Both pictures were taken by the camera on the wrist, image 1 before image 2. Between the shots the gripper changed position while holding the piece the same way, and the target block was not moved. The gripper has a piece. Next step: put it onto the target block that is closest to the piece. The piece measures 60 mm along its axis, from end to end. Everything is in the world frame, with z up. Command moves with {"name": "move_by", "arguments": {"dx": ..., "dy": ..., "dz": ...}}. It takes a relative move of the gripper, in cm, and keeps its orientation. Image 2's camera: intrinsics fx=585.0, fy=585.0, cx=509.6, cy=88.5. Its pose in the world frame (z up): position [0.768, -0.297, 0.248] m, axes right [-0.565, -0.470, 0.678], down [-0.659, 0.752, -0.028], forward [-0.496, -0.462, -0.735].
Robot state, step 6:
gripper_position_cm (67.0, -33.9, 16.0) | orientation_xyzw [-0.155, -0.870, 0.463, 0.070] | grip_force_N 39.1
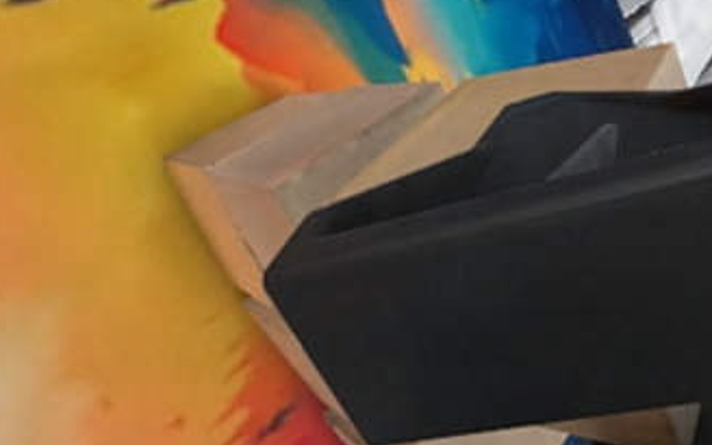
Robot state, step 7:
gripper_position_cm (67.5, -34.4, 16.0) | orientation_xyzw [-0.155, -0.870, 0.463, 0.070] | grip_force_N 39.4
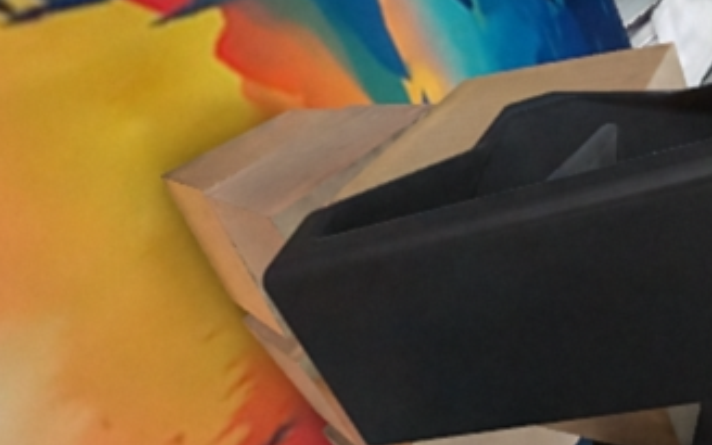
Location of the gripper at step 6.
(67.0, -33.9, 16.0)
